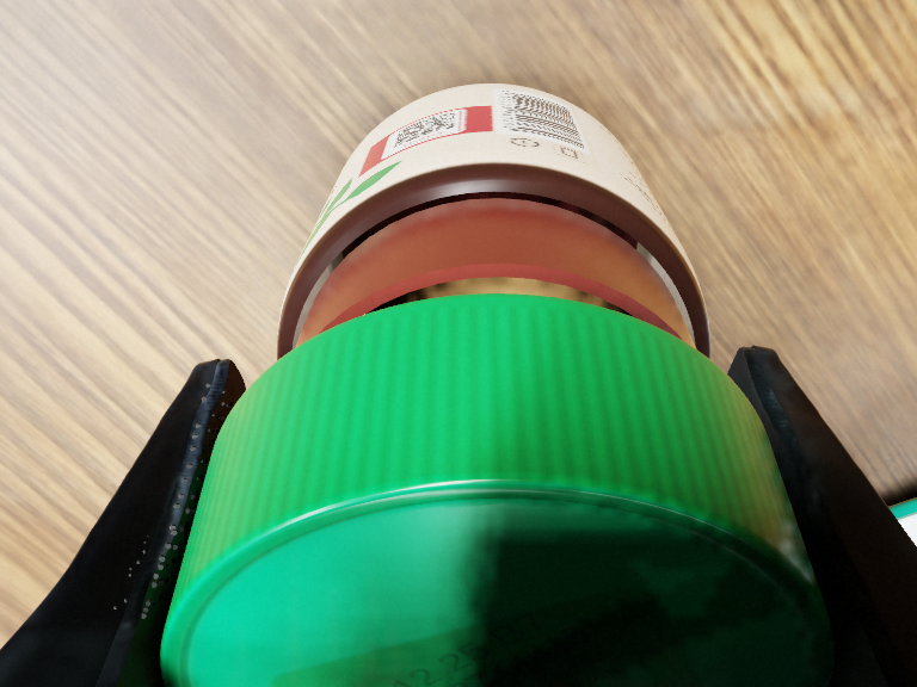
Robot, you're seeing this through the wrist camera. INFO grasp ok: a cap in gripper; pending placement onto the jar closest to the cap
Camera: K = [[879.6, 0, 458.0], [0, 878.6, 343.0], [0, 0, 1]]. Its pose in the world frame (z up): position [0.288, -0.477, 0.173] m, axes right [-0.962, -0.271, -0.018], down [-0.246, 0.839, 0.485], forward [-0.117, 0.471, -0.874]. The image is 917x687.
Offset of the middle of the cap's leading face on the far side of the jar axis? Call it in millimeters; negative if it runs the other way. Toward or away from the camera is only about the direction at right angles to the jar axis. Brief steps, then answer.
Leading end at (489, 515), jar at (495, 471)
Gap along the axis ≈ 7.7 mm
Pushed straight on, it lands at (488, 476)
Its miss has a component of 4.3 px further from the camera
Scale that way ≈ 6.16 px/mm
Offset = 4.3 / 6.16 = 0.7 mm
Answer: 0.7
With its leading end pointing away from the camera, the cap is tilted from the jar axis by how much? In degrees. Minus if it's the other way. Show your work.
If it were straight, the cap would be seen about 40° from end-on
It's seen about 51° from end-on
Its rear end leans 51 - 40 = 11° further from the camera, so its leading end points nearer to the camera
Answer: -11
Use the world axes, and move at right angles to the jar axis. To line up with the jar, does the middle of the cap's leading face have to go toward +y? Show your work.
Move to the right ≈ 0.8 mm, along [-0.95, -0.31, 0.00]
Move further from the camera ≈ -0.7 mm, along [-0.31, 0.95, 0.00]
y: 0.8 × -0.31 + -0.7 × 0.95 = -0.9 mm
Answer: No
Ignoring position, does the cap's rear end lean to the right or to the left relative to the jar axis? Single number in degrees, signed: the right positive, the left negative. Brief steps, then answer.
Leading end at (489, 515)
20 mm back along its center line: (493, 664)
If it were straight, that would be at (492, 642)
The difference has a component of 1.0 px to the right
At about 9.64 px/mm, that's 1.0 / 9.64 = 0.1 mm
Its rear end leans asin(0.1 / 20) = 0° that way
Answer: 0
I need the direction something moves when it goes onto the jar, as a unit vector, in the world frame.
[0.00, 0.00, -1.00]
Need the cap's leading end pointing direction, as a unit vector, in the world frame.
[0.06, -0.17, -0.98]
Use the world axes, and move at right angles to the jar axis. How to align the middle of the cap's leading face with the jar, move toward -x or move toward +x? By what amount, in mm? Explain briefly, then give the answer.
Move to the right ≈ 0.8 mm, along [-0.95, -0.31, 0.00]
Move further from the camera ≈ -0.7 mm, along [-0.31, 0.95, 0.00]
x: 0.8 × -0.95 + -0.7 × -0.31 = -0.5 mm
Answer: -x, 0.5 mm
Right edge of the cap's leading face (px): (769, 508)
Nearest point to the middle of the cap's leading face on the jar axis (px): (496, 510)
